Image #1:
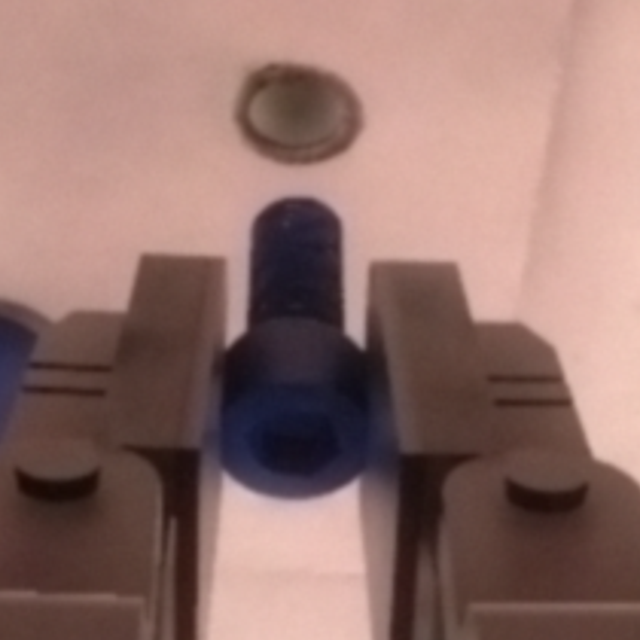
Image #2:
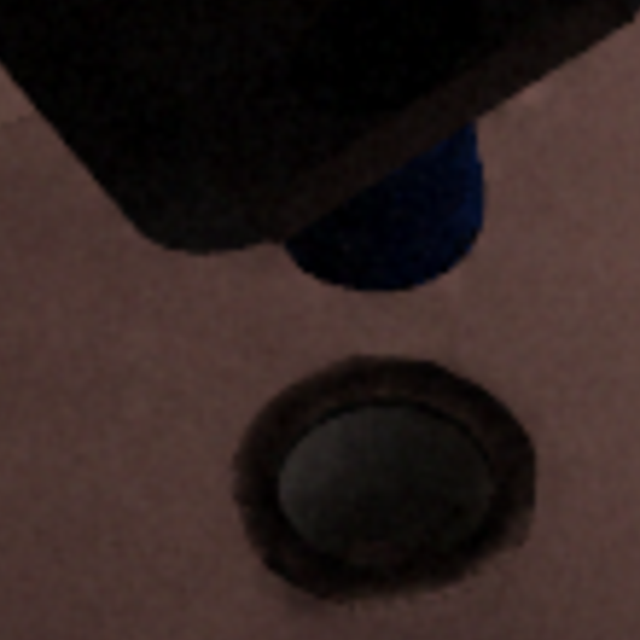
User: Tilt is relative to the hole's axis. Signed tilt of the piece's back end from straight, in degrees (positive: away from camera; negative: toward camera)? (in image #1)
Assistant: -7°
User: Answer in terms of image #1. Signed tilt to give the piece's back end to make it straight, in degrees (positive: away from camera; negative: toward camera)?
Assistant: +7°
